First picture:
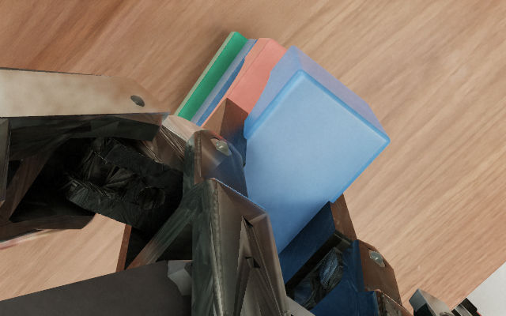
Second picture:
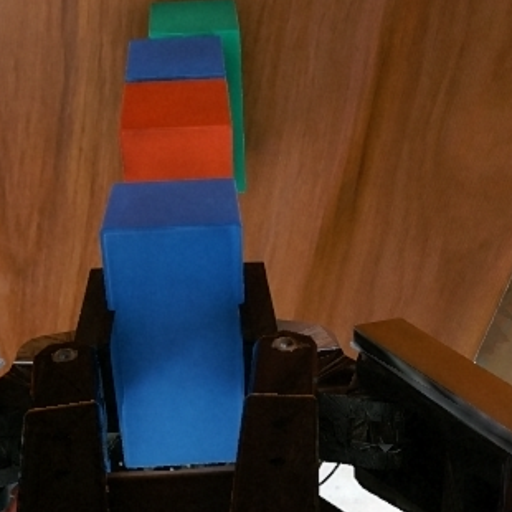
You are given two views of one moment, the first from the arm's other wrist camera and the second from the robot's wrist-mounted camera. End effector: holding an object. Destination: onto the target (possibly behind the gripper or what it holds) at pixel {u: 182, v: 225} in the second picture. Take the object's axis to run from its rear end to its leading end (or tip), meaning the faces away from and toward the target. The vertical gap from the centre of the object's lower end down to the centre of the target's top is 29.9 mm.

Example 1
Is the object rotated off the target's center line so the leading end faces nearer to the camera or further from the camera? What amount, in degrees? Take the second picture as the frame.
12° further
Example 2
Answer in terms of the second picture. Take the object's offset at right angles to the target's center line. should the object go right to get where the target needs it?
yes
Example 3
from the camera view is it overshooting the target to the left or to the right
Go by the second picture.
to the left
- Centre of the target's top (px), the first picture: (252, 132)
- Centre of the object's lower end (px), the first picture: (265, 151)
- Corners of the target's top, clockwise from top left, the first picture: (271, 36), (336, 87), (235, 221), (168, 176)
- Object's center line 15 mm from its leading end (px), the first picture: (266, 172)
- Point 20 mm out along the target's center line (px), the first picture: (259, 143)
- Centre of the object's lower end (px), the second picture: (180, 293)
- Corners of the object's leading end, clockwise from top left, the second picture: (111, 181), (234, 176), (241, 391), (132, 397)
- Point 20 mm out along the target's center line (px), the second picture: (183, 269)
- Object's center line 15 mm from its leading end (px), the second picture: (180, 323)
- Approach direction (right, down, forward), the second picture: [-0.06, -0.62, 0.78]
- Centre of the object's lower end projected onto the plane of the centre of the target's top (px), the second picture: (180, 225)
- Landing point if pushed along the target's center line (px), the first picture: (253, 133)
